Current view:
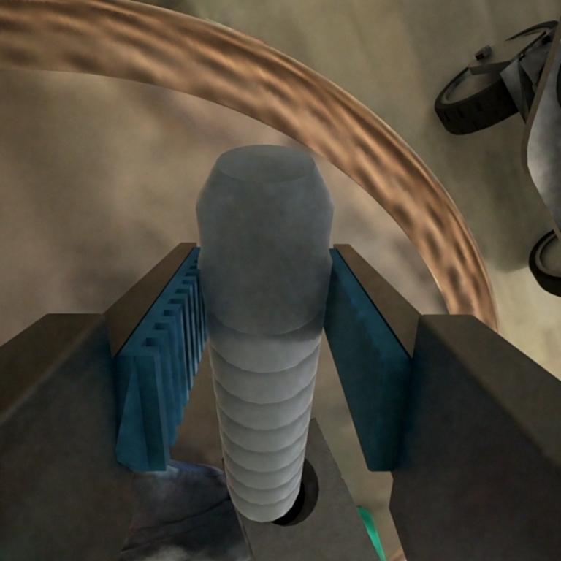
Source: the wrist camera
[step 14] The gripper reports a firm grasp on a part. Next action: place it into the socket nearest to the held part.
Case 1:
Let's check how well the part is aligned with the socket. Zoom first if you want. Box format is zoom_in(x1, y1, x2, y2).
zoom_in(120, 231, 450, 561)
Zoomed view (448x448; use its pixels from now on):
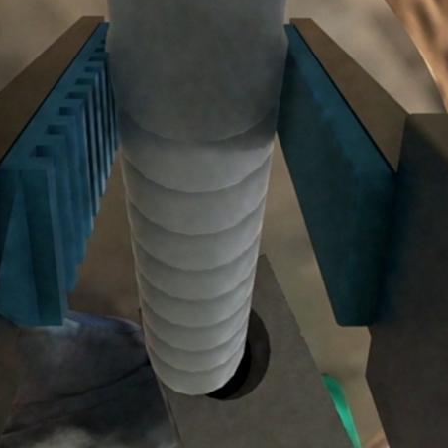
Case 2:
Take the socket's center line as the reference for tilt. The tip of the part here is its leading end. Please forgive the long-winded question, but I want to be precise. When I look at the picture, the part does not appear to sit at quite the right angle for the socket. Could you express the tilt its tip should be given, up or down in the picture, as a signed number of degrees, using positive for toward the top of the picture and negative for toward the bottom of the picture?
+17.7°
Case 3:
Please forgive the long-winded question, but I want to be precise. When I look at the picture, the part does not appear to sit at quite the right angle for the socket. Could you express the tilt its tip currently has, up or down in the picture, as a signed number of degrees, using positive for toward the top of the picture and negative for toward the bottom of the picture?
-17.7°
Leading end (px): [195, 342]
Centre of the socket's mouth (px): [225, 346]
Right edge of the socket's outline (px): [270, 347]
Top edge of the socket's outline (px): [225, 297]
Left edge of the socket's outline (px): [180, 346]
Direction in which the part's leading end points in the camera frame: [-0.03, 0.78, 0.63]
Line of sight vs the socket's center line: 8.1 degrees
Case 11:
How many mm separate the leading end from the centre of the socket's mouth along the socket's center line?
Hard to tell from nearly end-on: probably 16 to 35 mm. A look from the side would help.
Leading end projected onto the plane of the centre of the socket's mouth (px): [190, 349]
